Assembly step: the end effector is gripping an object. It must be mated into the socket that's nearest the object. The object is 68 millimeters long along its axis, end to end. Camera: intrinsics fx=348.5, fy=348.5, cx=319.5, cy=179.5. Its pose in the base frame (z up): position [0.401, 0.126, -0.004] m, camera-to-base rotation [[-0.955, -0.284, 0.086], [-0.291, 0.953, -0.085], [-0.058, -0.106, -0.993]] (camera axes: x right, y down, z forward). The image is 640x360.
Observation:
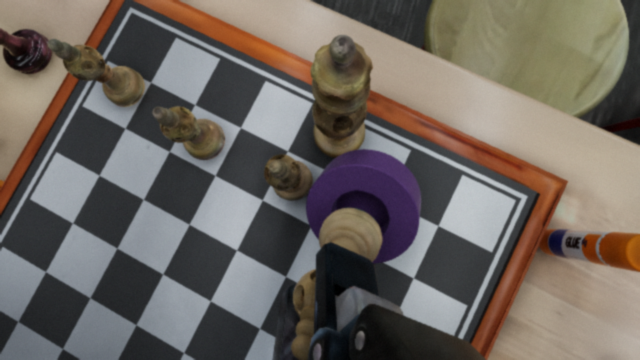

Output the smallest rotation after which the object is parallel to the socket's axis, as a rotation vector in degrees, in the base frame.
[0, -1, 0]

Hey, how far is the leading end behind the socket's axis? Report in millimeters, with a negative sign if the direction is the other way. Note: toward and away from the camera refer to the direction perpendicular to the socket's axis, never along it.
-3.2

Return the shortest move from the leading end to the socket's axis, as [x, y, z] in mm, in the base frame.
[-0.4, 2.7, -1.8]

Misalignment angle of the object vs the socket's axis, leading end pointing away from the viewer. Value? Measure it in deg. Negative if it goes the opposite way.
0

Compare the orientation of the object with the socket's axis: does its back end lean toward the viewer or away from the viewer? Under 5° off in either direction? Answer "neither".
neither

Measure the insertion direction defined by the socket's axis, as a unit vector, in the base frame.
[-0.09, -0.56, -0.83]

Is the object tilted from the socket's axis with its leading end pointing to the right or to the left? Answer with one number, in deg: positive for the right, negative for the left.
1

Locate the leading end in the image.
[352, 233]

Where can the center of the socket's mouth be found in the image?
[359, 217]

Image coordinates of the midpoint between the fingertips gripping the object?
[325, 275]

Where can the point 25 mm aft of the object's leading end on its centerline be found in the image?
[337, 266]

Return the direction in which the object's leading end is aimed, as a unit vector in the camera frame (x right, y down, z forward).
[0.31, -0.42, 0.85]

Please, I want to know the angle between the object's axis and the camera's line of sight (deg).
36

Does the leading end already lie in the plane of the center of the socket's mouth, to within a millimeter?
no

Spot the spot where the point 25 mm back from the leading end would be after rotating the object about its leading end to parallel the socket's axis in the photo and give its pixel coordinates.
[338, 267]

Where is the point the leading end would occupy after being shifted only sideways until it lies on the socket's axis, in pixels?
[351, 239]

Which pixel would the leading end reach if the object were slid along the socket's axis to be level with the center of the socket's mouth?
[360, 212]
